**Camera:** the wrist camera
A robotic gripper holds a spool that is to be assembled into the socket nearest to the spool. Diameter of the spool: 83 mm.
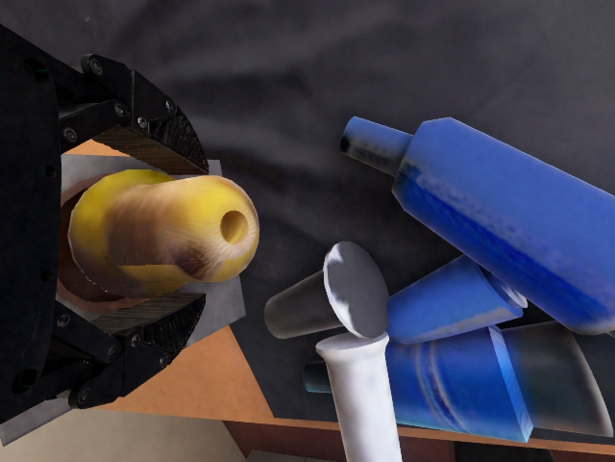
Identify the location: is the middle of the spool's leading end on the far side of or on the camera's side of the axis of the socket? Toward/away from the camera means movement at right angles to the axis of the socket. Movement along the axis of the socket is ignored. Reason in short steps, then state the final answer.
Leading end at [149, 233], socket at [132, 243]
Gap along the axis ≈ 11.3 mm
Pushed straight in, it lands at [142, 234]
Its miss has a component of 10.4 px away from the camera
Scale that way ≈ 1.61 px/mm
Offset = 10.4 / 1.61 = 6.5 mm
=> Far side
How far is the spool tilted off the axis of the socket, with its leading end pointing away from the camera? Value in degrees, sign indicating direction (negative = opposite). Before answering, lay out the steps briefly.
If it were straight, the spool would be seen about 23° from end-on
It's seen about 22° from end-on
Its tail end leans 23 - 22 = 1° towards the camera, so its leading end points away from the camera
=> 1
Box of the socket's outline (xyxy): [47, 180, 191, 308]
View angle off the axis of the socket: 21°
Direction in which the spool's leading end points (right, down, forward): [-0.79, 0.04, 0.61]
